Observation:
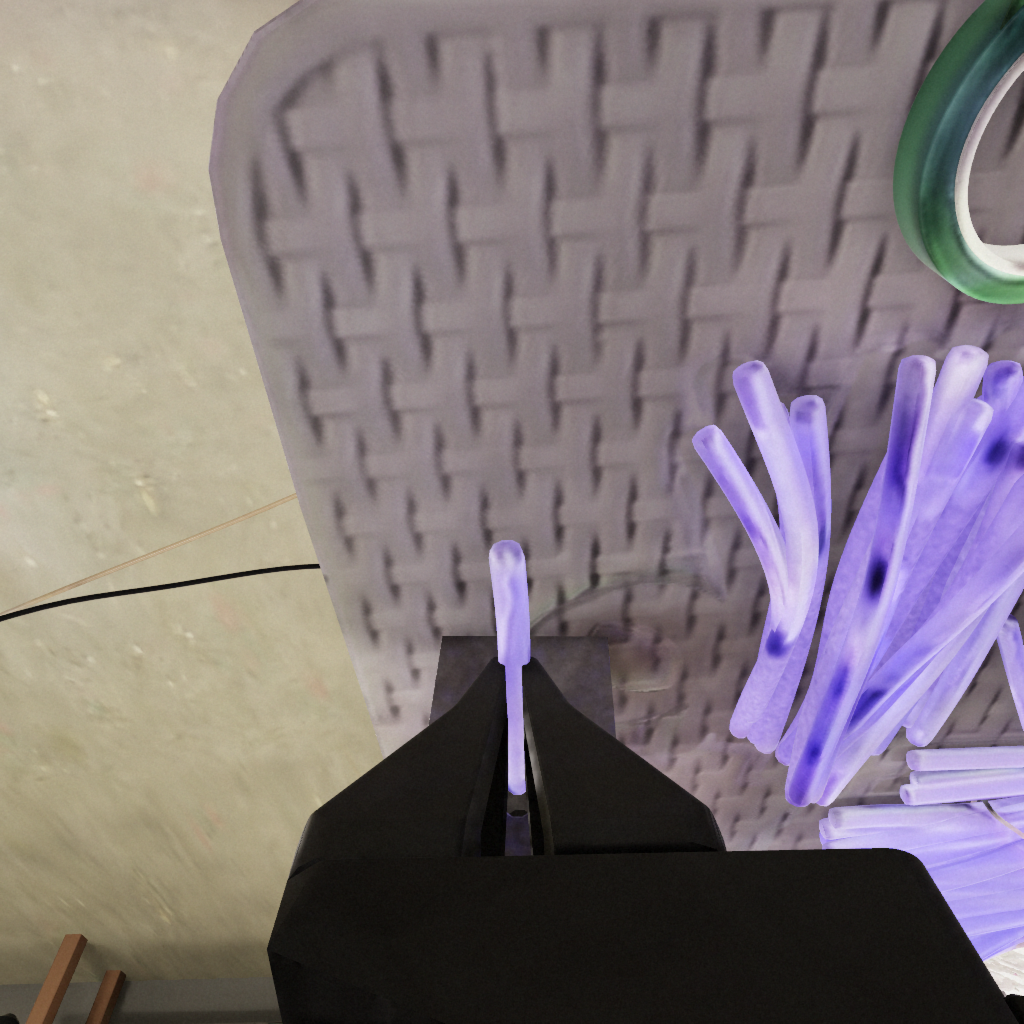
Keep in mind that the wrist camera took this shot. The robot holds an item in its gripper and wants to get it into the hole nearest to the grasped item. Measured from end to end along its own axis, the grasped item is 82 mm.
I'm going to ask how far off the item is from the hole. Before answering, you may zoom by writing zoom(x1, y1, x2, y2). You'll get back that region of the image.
zoom(440, 710, 580, 850)
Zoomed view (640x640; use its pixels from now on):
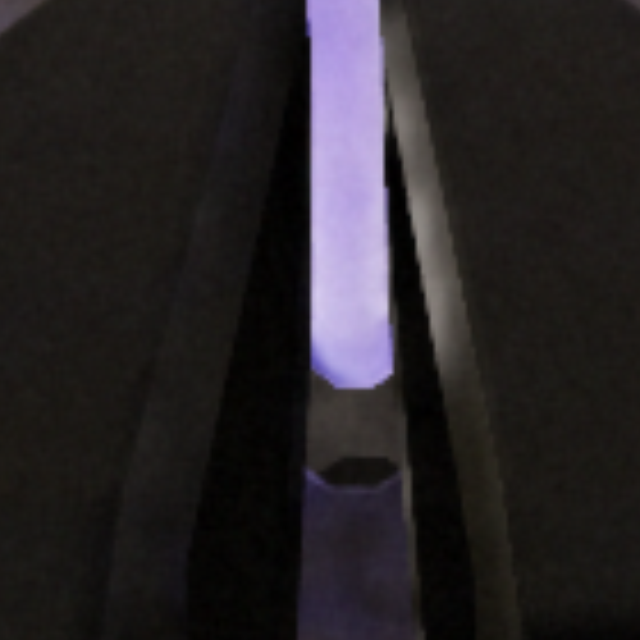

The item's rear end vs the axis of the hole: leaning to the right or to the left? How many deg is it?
1 deg right

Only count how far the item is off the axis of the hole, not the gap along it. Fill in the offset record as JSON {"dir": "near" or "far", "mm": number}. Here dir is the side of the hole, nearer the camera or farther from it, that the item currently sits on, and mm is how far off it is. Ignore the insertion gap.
{"dir": "far", "mm": 2.7}
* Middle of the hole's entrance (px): x=355, y=418
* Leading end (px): x=356, y=346
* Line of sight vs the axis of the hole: 29 deg
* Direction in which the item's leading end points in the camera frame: [0.03, 0.78, 0.62]
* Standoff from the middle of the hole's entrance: 2.9 mm
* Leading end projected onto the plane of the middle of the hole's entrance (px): x=357, y=374
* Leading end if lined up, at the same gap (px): x=353, y=391
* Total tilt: 1 deg
